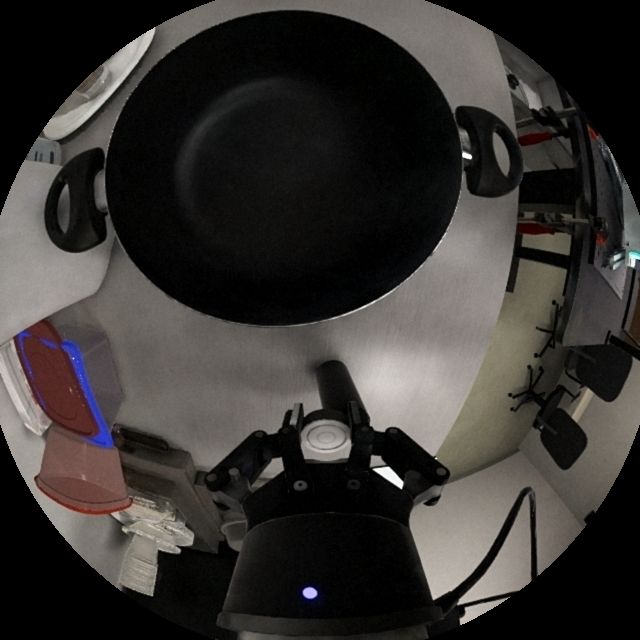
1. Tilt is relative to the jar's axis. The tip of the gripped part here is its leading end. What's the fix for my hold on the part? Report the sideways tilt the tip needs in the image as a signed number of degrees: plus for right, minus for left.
-7°
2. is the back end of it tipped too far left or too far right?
left
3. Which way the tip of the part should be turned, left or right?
It should be turned to the left.
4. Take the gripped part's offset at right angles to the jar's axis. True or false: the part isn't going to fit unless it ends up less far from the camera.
False
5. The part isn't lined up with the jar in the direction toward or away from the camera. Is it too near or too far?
Too near
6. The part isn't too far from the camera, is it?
No, it isn't.
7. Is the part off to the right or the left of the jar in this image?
The left
